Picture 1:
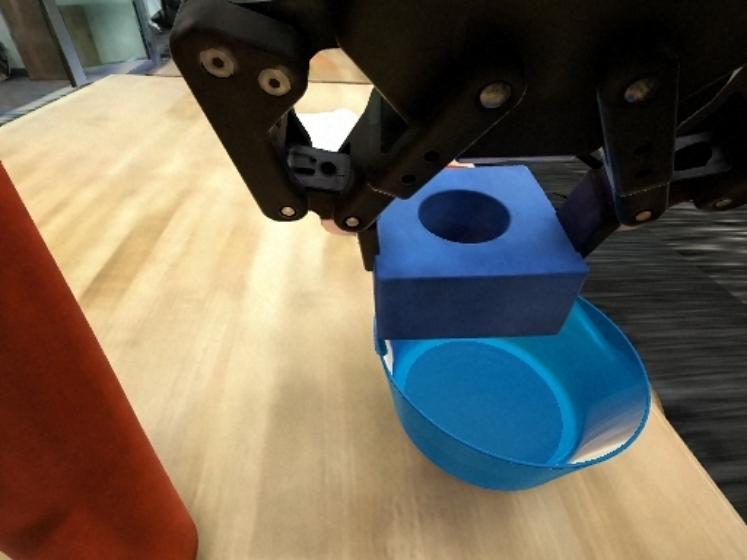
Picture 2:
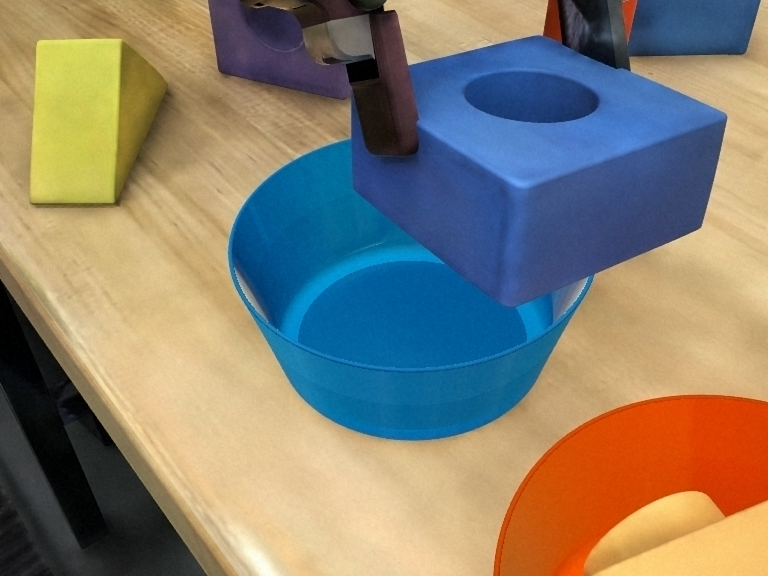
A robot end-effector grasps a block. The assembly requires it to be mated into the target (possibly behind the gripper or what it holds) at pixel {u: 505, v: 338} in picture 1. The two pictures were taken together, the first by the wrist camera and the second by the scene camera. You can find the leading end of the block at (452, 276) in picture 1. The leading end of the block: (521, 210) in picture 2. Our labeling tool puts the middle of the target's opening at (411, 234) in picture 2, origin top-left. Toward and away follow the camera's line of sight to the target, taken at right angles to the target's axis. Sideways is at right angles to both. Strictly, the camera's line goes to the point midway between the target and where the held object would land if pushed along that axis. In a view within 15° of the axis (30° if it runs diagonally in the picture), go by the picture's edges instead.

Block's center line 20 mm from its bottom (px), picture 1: (457, 244)
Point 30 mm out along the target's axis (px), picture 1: (525, 288)
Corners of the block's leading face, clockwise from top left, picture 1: (372, 231), (510, 226), (561, 337), (373, 343)
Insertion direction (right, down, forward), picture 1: [-0.06, 0.78, 0.62]
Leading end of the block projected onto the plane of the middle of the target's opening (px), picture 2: (517, 249)
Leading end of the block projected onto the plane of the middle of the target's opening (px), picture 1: (446, 300)

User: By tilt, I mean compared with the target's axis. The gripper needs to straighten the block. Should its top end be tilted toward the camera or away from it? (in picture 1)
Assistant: away

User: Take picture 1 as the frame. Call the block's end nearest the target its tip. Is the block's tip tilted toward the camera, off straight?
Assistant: No.

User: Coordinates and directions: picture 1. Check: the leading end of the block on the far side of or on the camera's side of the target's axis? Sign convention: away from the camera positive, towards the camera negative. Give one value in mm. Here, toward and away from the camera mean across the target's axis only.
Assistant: 14

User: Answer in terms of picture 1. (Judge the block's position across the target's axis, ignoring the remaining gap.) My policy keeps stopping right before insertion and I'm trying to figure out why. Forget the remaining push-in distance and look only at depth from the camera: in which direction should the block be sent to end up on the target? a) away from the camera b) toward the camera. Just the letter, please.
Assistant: b

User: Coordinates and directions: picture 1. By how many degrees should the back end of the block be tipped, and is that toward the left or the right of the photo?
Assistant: 2°, toward the right.

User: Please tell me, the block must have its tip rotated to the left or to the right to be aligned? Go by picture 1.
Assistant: To the left.

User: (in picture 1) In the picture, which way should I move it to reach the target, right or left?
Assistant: right

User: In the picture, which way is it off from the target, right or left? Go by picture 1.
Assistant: left
